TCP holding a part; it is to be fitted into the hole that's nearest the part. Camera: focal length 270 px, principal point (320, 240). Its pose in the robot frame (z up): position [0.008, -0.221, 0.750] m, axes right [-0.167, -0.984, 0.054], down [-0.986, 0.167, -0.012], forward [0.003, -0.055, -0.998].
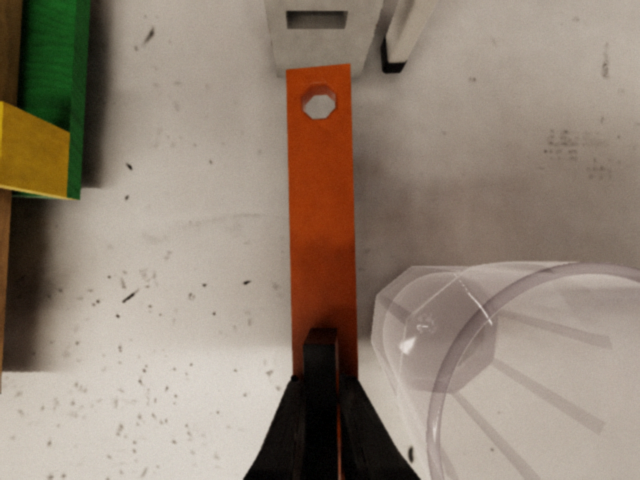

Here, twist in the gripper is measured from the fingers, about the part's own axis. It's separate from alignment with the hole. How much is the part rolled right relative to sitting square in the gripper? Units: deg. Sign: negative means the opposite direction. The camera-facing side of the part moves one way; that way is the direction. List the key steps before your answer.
Across its leading end, its midline runs from (288, 75) to (350, 69)
Square in the fingers, that would run from (287, 72) to (350, 72)
So it's rolled about 8° left
Answer: -8

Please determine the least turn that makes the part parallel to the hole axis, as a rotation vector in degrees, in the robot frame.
[0, 0, 1]

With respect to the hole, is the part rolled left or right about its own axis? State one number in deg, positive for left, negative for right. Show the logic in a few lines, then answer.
Across its leading end, its midline runs from (288, 75) to (350, 69)
Matched to the hole, that would run from (287, 72) to (350, 73)
So it's rolled about 9° left
Answer: 9

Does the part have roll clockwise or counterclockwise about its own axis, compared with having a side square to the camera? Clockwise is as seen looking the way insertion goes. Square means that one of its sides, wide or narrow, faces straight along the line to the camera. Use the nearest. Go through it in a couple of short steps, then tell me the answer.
Across its leading end, its midline runs from (288, 75) to (350, 69)
Square to the camera, that would run from (287, 73) to (350, 71)
So it's rolled about 6° counterclockwise
Answer: Counterclockwise

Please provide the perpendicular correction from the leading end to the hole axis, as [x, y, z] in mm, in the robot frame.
[-0.1, -0.6, -9.5]

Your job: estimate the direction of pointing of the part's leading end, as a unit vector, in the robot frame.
[0.99, -0.14, 0.00]

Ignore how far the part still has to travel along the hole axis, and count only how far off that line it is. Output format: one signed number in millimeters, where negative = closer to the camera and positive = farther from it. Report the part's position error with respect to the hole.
-9.5

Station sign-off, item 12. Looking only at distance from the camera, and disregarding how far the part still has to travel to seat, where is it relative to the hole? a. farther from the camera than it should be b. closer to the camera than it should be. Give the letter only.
b

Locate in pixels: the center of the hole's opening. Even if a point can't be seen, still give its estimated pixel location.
(316, 20)

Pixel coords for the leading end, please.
(318, 72)

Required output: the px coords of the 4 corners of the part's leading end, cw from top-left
(285, 69), (350, 62), (350, 76), (290, 81)

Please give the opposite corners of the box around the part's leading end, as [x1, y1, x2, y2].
[285, 62, 350, 81]

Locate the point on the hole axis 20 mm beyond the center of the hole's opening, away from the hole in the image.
(318, 67)

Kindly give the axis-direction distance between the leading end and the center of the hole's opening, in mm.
28.2 mm

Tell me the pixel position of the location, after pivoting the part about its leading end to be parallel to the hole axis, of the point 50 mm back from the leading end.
(324, 203)
